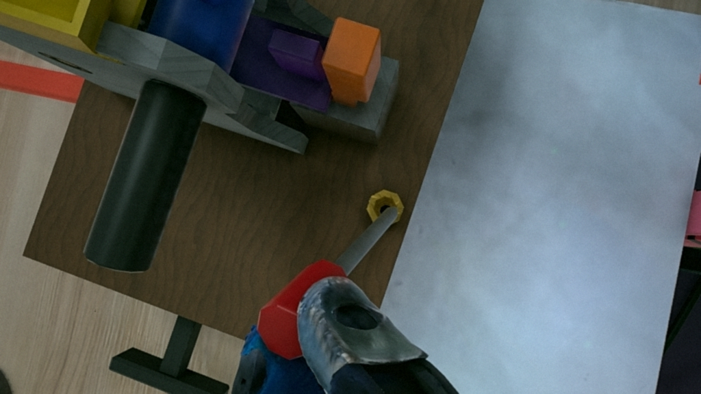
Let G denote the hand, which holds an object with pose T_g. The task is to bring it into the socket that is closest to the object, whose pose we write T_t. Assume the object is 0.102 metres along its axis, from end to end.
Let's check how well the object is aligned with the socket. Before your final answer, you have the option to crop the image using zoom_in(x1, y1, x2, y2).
zoom_in(340, 170, 440, 270)
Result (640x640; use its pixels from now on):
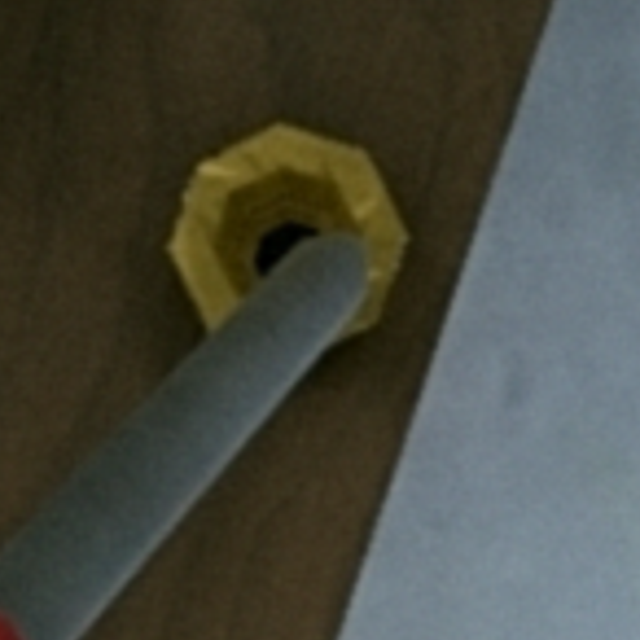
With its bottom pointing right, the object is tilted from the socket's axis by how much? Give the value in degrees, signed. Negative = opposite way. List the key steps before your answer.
Bottom at (353, 246)
50 mm back along its center line: (104, 522)
If it were straight, that would be at (370, 228)
The difference has a component of 268.8 px left
At about 18.52 px/mm, that's 268.8 / 18.52 = 14.5 mm
Its tail end leans asin(14.5 / 50) = 17° that way, so its bottom points right
Answer: 17
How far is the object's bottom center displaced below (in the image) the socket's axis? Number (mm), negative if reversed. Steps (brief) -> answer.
Bottom at (353, 246), socket at (286, 241)
Gap along the axis ≈ 2.9 mm
Pushed straight in, it lands at (353, 247)
Its miss has a component of 6.3 px down in the image
Scale that way ≈ 13.88 px/mm
Offset = 6.3 / 13.88 = 0.5 mm
Answer: 0.5
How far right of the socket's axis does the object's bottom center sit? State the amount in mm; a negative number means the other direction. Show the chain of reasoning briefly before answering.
Bottom at (353, 246), socket at (286, 241)
Gap along the axis ≈ 2.9 mm
Pushed straight in, it lands at (353, 247)
Its miss has a component of 66.1 px right
Scale that way ≈ 13.93 px/mm
Offset = 66.1 / 13.93 = 4.7 mm
Answer: 4.7
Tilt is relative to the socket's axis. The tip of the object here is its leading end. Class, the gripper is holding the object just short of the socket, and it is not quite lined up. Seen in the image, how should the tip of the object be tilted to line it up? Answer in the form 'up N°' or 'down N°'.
down 19°
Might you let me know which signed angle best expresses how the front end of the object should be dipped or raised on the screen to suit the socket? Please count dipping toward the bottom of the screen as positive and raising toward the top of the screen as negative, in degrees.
+19°
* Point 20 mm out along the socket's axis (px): (284, 234)
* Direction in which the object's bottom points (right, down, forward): [0.37, -0.28, 0.89]
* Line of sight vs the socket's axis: 1°
